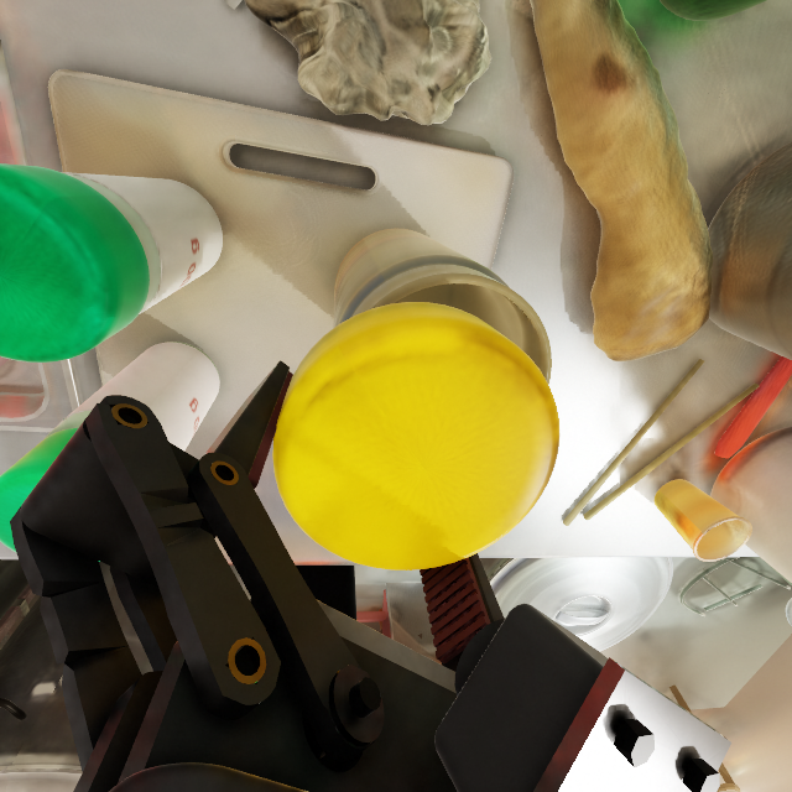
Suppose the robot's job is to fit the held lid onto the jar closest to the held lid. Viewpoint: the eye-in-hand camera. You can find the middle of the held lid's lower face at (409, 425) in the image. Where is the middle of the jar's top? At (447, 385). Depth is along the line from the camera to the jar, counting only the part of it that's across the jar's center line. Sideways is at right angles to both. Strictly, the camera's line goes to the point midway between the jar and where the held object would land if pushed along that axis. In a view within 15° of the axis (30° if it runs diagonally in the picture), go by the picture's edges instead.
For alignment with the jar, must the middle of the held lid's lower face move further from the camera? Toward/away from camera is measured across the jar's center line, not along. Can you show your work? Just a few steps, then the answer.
Leading end at (409, 425), jar at (447, 385)
Gap along the axis ≈ 14.1 mm
Pushed straight on, it lands at (404, 407)
Its miss has a component of 3.0 px further from the camera
Scale that way ≈ 2.16 px/mm
Offset = 3.0 / 2.16 = 1.4 mm
So: no
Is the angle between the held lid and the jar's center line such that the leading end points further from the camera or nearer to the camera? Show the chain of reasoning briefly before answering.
Leading end at (409, 425)
20 mm back along its center line: (419, 454)
If it were straight, that would be at (419, 457)
The difference has a component of 2.6 px nearer to the camera
At about 2.46 px/mm, that's 2.6 / 2.46 = 1.1 mm
Its back end leans asin(1.1 / 20) = 3° that way, so its leading end points further from the camera
So: further
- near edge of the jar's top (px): (408, 285)
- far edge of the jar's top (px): (478, 463)
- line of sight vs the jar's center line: 30 deg
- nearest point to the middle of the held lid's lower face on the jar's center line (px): (457, 402)
